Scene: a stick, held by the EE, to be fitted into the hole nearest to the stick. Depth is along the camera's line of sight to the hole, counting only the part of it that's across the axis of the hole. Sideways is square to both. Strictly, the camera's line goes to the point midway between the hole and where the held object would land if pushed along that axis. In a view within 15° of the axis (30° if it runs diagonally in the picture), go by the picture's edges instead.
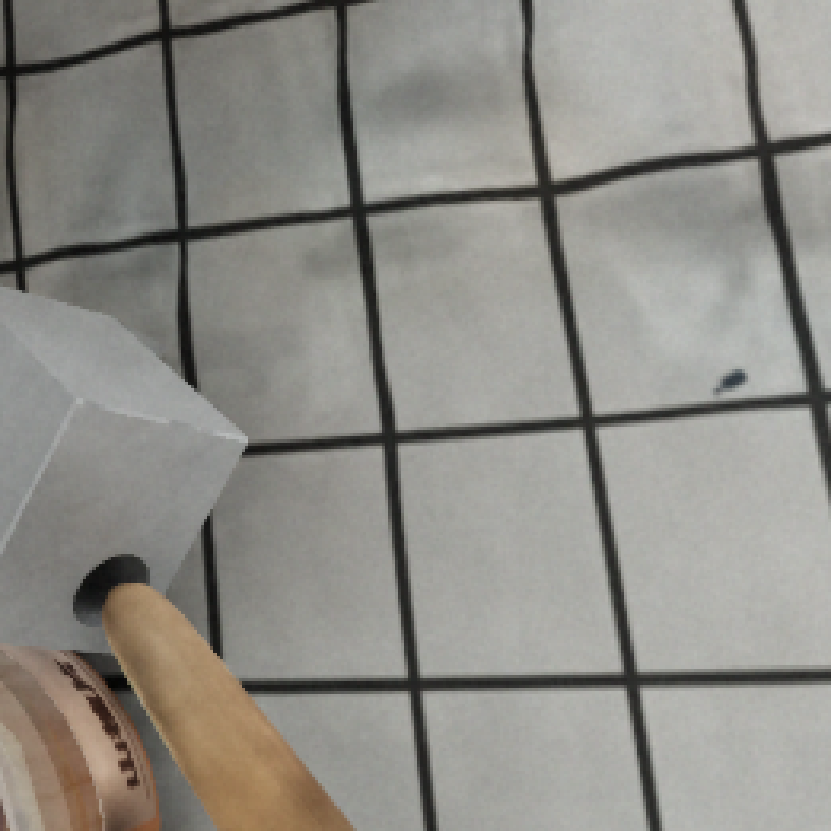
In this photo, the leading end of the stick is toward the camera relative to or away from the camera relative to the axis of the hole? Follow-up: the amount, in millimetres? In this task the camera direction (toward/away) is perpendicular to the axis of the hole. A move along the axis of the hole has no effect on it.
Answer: Toward, 0.6 mm
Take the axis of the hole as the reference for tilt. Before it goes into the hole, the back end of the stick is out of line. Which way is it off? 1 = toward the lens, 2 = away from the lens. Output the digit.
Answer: 1
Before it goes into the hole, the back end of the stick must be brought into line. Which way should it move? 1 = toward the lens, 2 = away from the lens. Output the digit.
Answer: 2
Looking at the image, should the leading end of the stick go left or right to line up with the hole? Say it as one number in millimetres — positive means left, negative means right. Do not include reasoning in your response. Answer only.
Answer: 0.6
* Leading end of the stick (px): (122, 599)
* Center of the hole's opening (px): (111, 591)
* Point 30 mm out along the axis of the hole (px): (213, 713)
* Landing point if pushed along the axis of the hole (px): (112, 587)
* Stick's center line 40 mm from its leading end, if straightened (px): (268, 772)
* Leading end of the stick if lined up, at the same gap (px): (121, 603)
